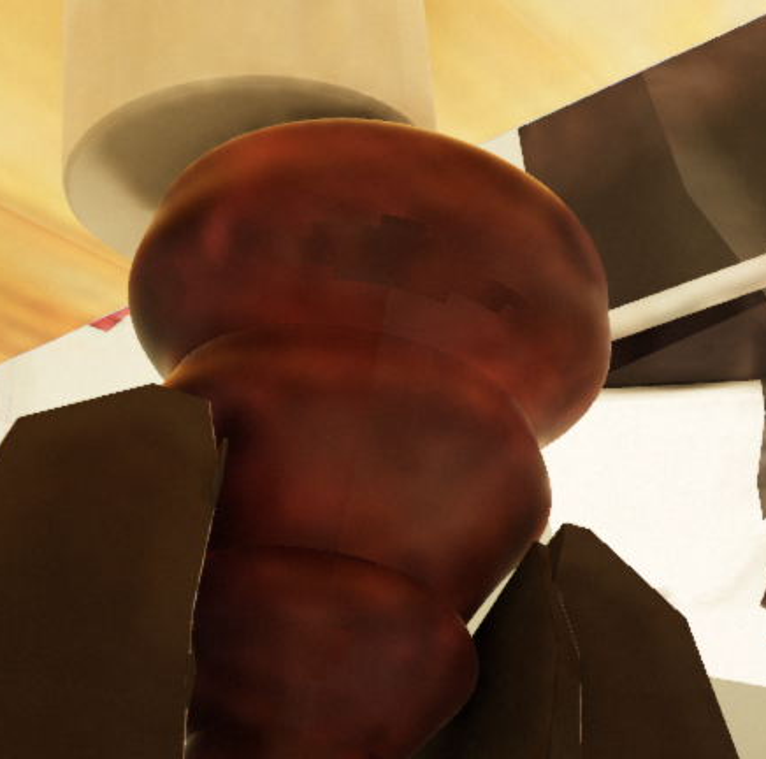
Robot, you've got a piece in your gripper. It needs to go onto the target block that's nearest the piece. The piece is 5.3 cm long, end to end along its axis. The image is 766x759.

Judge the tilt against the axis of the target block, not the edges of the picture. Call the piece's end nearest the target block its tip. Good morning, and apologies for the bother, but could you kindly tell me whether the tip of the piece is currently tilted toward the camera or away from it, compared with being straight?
Away
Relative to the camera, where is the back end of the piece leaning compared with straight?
Toward the camera
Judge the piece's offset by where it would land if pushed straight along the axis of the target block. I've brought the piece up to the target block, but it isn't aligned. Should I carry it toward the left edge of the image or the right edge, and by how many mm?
The left edge, 9.4 mm
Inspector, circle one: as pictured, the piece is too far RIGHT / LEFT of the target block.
Right
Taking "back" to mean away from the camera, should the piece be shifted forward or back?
back
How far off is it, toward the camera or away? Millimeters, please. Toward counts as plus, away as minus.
+4.2 mm
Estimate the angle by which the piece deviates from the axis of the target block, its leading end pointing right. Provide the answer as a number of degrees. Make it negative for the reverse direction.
+13
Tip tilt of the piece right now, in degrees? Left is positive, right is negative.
-13°
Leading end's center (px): (386, 242)
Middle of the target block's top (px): (255, 195)
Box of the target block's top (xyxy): [62, 82, 440, 286]
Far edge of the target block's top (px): (267, 287)
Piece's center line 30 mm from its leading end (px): (313, 630)
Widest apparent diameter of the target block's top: 378 px
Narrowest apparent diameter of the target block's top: 204 px
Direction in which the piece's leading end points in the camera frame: [0.12, -0.85, 0.52]
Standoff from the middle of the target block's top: 7.3 mm
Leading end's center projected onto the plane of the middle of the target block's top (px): (378, 157)
